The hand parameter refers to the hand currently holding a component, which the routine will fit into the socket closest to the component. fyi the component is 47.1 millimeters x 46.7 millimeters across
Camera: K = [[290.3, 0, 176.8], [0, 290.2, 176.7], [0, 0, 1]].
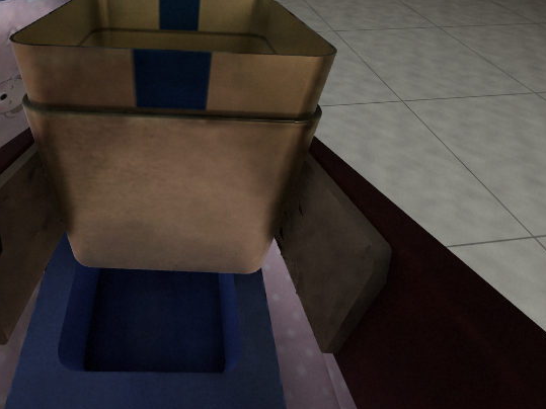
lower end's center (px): (172,201)
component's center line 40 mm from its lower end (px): (175,63)
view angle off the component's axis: 45°
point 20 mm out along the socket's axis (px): (150,249)
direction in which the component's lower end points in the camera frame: [-0.03, 0.76, 0.65]
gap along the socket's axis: 16.9 mm
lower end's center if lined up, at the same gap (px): (151,254)
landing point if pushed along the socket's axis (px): (172,228)

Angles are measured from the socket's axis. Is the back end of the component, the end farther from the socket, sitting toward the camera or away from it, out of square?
Away from it

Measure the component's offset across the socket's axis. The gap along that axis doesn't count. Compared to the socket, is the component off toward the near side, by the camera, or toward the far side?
Toward the far side, 16.2 mm.

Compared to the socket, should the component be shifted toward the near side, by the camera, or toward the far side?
Toward the near side, 16.2 mm.

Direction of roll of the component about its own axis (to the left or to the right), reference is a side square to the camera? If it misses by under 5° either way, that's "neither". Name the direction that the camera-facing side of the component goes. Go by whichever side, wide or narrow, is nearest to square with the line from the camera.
neither

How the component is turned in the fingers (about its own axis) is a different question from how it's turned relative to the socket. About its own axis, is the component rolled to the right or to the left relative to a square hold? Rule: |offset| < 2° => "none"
none

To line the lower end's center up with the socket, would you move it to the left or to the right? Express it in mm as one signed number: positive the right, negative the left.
-6.4

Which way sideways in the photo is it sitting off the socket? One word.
right

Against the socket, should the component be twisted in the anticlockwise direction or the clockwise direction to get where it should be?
anticlockwise

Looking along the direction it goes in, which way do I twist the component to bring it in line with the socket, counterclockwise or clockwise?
Twist it 2° counterclockwise.
